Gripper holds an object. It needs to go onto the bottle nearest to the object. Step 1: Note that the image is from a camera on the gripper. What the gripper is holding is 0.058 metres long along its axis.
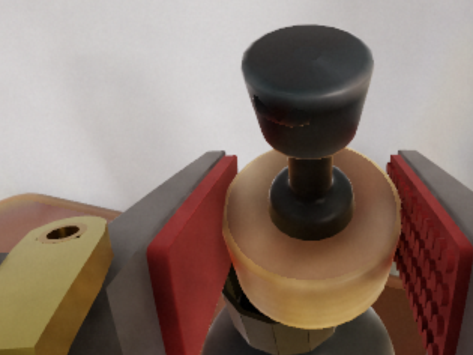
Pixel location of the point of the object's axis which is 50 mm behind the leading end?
(308, 95)
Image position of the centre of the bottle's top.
(280, 267)
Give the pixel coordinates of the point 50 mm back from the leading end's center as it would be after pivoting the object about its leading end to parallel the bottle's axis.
(302, 75)
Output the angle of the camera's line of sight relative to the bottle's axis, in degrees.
35.7 degrees
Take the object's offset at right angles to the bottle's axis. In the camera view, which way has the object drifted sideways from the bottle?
To the right
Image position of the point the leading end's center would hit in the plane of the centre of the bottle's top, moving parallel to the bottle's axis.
(313, 266)
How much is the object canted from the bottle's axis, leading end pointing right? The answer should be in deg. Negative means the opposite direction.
-0.4
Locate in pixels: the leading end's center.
(312, 258)
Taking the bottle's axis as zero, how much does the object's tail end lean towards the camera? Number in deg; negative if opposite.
6.6
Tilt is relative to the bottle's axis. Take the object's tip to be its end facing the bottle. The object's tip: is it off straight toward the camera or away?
Away, by 6.6°.
